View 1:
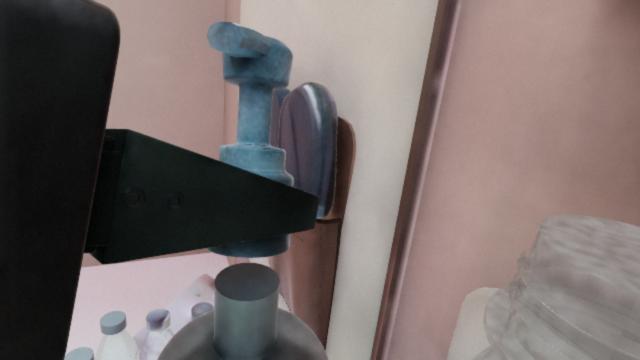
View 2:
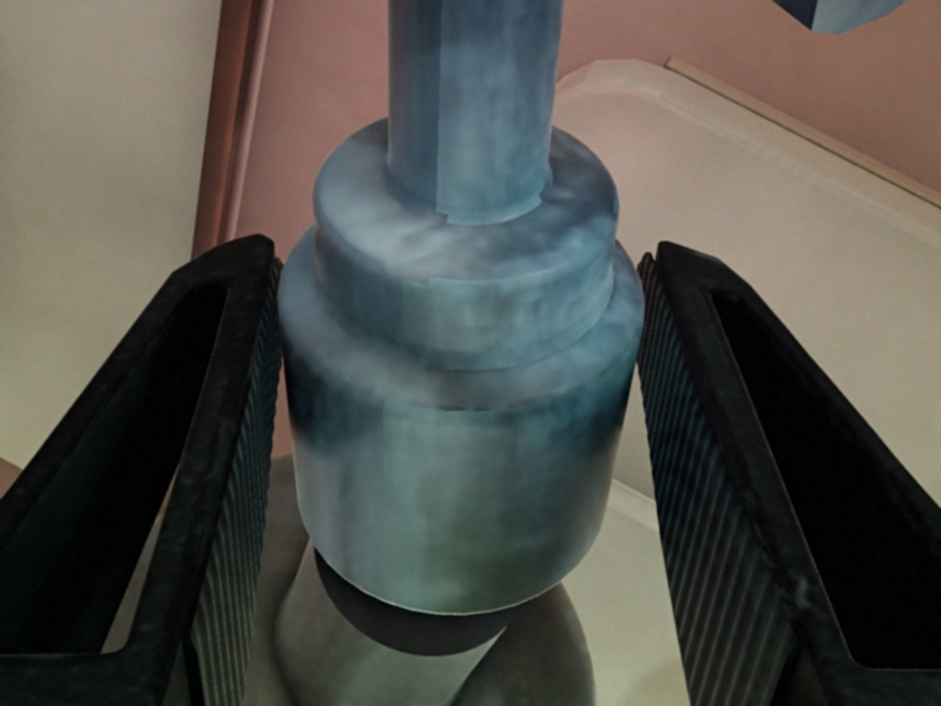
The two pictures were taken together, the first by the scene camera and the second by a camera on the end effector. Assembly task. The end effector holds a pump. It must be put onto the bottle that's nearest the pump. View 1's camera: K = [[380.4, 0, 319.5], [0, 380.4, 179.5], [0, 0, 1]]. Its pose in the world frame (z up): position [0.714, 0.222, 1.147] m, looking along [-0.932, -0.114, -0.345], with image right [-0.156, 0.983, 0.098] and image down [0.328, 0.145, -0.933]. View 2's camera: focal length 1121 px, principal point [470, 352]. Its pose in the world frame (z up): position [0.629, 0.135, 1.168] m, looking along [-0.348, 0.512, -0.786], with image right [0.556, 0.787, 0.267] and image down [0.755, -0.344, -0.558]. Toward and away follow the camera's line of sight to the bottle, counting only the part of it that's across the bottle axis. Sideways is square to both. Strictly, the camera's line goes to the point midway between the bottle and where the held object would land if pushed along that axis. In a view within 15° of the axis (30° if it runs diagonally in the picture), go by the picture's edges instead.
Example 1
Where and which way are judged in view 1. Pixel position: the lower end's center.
[248, 247]

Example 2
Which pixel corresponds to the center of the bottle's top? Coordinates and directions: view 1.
[247, 280]

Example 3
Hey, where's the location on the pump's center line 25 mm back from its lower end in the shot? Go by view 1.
[251, 177]

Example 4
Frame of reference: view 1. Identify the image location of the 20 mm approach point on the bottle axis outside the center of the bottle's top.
[249, 232]

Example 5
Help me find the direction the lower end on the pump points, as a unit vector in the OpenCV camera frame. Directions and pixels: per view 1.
[-0.06, 1.00, 0.06]

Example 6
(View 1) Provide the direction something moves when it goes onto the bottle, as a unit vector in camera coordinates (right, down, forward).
[-0.10, 0.93, 0.35]

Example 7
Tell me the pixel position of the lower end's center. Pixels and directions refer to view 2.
[452, 486]

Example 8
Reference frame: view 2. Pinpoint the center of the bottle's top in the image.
[424, 547]

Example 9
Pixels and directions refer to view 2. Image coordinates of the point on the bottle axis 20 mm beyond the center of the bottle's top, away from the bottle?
[475, 456]

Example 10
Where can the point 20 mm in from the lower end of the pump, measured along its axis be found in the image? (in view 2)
[459, 334]

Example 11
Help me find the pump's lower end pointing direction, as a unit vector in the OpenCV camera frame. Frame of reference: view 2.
[-0.04, 0.72, 0.70]

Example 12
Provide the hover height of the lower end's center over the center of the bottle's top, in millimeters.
14 mm

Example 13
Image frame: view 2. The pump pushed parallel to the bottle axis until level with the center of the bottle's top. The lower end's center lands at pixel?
[419, 546]

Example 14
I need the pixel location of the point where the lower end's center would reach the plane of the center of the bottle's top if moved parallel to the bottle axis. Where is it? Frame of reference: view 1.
[246, 279]

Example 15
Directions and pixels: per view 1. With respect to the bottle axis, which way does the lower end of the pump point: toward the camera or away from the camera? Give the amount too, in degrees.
Toward, 17 deg

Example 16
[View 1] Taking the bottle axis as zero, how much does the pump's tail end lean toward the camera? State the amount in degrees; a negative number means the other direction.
-17

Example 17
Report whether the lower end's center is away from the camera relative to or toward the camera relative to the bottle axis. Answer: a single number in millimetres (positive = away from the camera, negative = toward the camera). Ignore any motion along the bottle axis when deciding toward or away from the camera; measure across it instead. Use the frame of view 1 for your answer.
+1

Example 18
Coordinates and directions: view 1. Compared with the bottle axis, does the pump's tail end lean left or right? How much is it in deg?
Right, 1 deg

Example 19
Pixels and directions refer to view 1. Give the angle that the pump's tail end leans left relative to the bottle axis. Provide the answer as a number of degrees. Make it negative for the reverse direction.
-1
